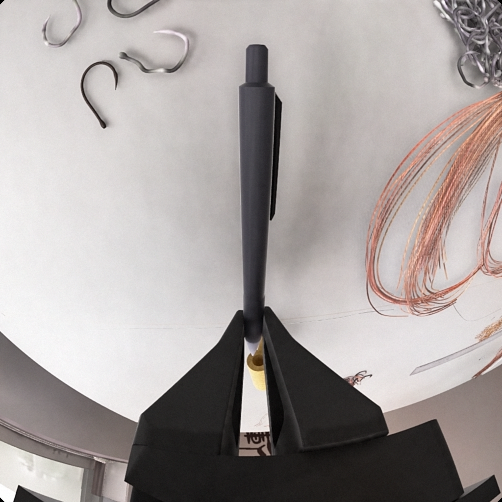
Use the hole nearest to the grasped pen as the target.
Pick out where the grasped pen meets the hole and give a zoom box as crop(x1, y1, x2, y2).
crop(200, 290, 300, 390)
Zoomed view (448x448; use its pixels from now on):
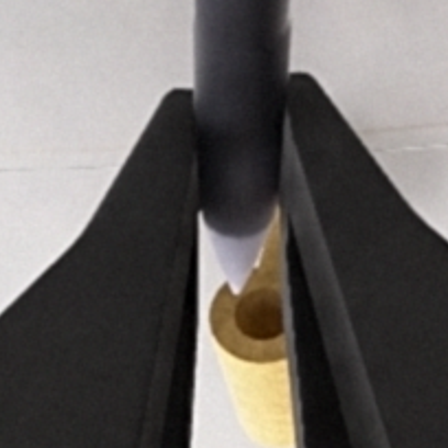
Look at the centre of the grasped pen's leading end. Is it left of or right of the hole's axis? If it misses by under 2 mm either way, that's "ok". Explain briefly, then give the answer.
Leading end at [236, 291], hole at [263, 313]
Gap along the axis ≈ 8.9 mm
Pushed straight in, it lands at [243, 318]
Its miss has a component of 20.9 px left
Scale that way ≈ 7.24 px/mm
Offset = 20.9 / 7.24 = 2.9 mm
Answer: Left
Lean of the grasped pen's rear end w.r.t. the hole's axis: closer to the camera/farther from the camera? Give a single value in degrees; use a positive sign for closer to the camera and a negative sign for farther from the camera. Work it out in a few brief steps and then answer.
Leading end at [236, 291]
50 mm back along its center line: [244, 80]
If it were straight, that would be at [182, 69]
The difference has a component of 21.1 px closer to the camera
At about 8.33 px/mm, that's 21.1 / 8.33 = 2.5 mm
Its rear end leans asin(2.5 / 50) = 3° that way, so its leading end points farther from the camera
Answer: 3
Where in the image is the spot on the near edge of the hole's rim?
[270, 340]
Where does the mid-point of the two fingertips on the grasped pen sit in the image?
[238, 124]
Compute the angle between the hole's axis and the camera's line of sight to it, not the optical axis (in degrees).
24°
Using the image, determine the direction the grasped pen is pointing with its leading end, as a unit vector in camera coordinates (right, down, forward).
[-0.01, 0.75, 0.67]
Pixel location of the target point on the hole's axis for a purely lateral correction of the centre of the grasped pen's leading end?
[258, 287]
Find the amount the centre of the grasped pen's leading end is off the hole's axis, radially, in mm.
2.9 mm
